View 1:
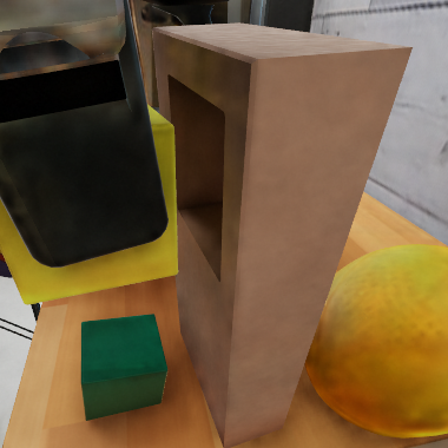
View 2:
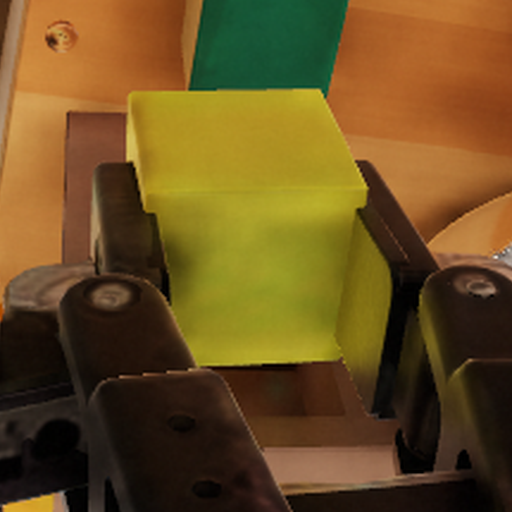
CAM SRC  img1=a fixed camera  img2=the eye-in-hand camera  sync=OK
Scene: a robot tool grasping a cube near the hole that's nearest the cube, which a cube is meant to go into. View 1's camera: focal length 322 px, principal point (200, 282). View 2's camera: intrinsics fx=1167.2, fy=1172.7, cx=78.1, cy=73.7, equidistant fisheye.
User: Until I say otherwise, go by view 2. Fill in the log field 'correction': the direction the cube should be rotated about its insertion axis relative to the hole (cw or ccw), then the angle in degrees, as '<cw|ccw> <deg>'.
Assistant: cw 2

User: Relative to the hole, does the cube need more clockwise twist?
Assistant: Yes.

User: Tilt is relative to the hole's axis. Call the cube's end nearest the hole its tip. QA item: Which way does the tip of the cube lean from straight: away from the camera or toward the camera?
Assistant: The tip leans 4° away from the camera.

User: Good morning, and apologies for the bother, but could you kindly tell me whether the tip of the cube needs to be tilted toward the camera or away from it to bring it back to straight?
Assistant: Toward
